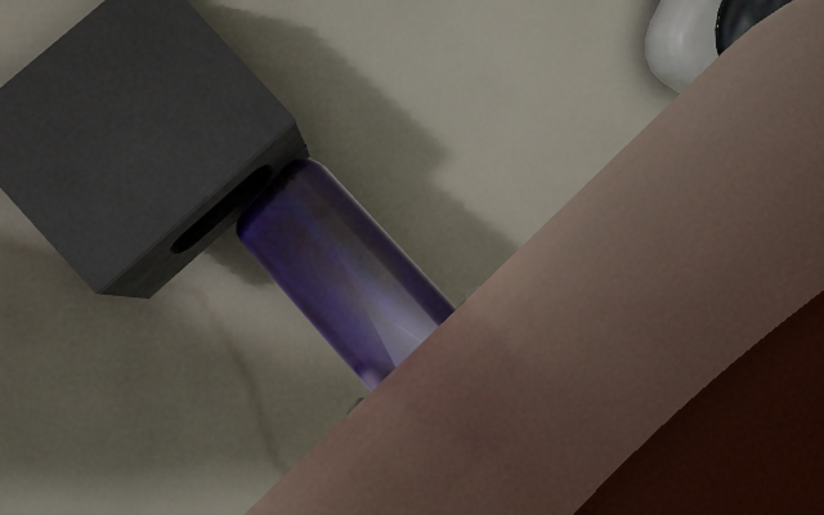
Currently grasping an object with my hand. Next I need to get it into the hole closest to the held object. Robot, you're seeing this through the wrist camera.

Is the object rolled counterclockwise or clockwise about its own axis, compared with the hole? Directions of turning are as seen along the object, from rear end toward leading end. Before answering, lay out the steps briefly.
Across its leading end, its midline runs from (237, 222) to (301, 154)
Matched to the hole, that would run from (232, 220) to (305, 157)
So it's rolled about 14° counterclockwise
So: counterclockwise

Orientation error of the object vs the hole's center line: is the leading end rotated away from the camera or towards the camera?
away

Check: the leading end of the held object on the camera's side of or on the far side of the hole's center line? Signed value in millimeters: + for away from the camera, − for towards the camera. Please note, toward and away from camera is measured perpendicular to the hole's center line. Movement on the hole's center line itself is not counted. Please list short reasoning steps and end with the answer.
Leading end at (269, 189), hole at (222, 209)
Gap along the axis ≈ 0.8 mm
Pushed straight in, it lands at (266, 186)
Its miss has a component of 11.6 px away from the camera
Scale that way ≈ 1.15 px/mm
Offset = 11.6 / 1.15 = 10.1 mm
So: +10.1

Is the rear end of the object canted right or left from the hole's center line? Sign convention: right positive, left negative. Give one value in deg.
-1

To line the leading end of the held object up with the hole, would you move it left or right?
left

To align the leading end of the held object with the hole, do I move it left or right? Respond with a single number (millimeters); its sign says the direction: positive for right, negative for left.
-9.8

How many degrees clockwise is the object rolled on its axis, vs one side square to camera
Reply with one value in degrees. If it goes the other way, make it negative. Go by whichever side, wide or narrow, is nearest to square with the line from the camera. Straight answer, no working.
-13

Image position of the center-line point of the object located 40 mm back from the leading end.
(393, 327)

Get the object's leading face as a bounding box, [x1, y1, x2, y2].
[232, 153, 305, 222]

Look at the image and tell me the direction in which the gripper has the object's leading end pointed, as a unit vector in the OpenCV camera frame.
[-0.66, -0.71, 0.22]
